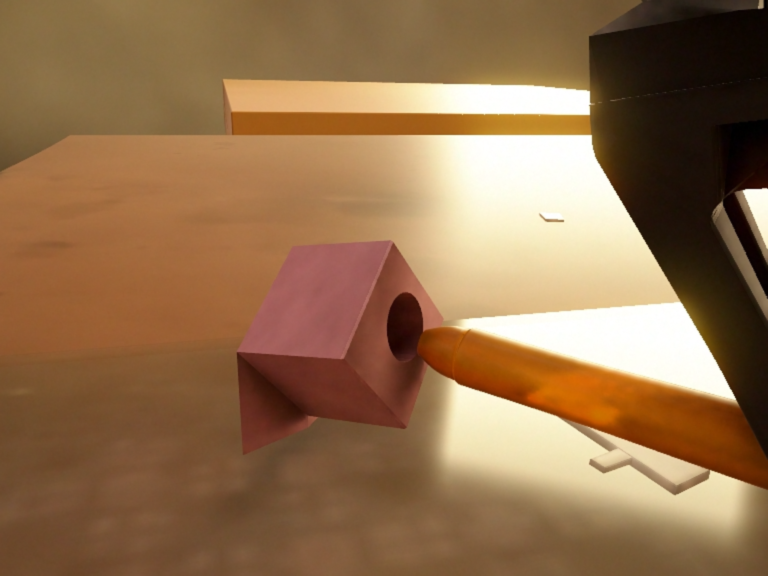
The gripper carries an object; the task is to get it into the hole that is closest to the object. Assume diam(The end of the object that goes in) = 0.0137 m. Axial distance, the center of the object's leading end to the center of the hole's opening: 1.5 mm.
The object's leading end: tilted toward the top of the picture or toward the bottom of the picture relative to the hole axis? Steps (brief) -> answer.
Leading end at (423, 342)
50 mm back along its center line: (639, 409)
If it were straight, that would be at (643, 352)
The difference has a component of 58.0 px toward the bottom of the picture
At about 5.02 px/mm, that's 58.0 / 5.02 = 11.6 mm
Its rear end leans asin(11.6 / 50) = 13° that way, so its leading end points toward the top of the picture
=> Up
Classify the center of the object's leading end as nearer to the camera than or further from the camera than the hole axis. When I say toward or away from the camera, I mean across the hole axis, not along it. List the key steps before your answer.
Leading end at (423, 342), hole at (405, 327)
Gap along the axis ≈ 1.5 mm
Pushed straight in, it lands at (417, 342)
Its miss has a component of 12.4 px further from the camera
Scale that way ≈ 2.13 px/mm
Offset = 12.4 / 2.13 = 5.8 mm
=> Further
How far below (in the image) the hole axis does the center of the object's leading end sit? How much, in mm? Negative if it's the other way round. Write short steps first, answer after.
Leading end at (423, 342), hole at (405, 327)
Gap along the axis ≈ 1.5 mm
Pushed straight in, it lands at (417, 342)
Its miss has a component of 14.5 px toward the bottom of the picture
Scale that way ≈ 4.18 px/mm
Offset = 14.5 / 4.18 = 3.5 mm
=> 3.5
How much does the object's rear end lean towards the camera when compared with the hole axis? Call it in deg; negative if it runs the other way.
-6
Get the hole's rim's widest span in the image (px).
70 px
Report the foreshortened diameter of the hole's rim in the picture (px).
36 px
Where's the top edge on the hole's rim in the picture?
(407, 292)
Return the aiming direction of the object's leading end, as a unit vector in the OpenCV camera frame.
[-0.85, -0.23, 0.47]
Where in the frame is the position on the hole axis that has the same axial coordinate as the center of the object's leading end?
(411, 327)
